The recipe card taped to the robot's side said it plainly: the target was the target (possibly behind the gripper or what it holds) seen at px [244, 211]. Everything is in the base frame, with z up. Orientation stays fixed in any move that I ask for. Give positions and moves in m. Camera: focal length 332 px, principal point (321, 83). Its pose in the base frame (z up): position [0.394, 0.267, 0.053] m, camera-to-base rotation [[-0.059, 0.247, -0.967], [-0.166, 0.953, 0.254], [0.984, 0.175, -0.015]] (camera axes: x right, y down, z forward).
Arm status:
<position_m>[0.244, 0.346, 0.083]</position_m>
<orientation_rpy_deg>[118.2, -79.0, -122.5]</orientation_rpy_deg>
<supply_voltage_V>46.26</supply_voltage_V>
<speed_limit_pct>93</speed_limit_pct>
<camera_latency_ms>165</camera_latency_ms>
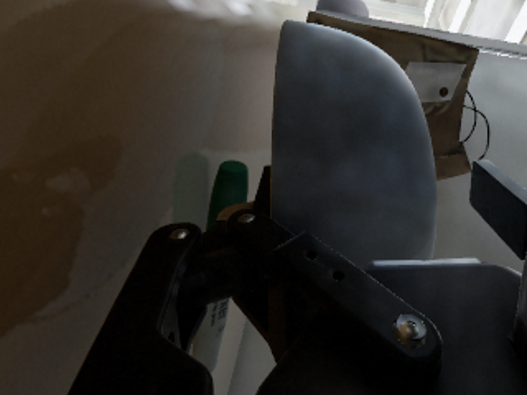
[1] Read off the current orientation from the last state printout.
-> [118.2, -79.0, -122.5]
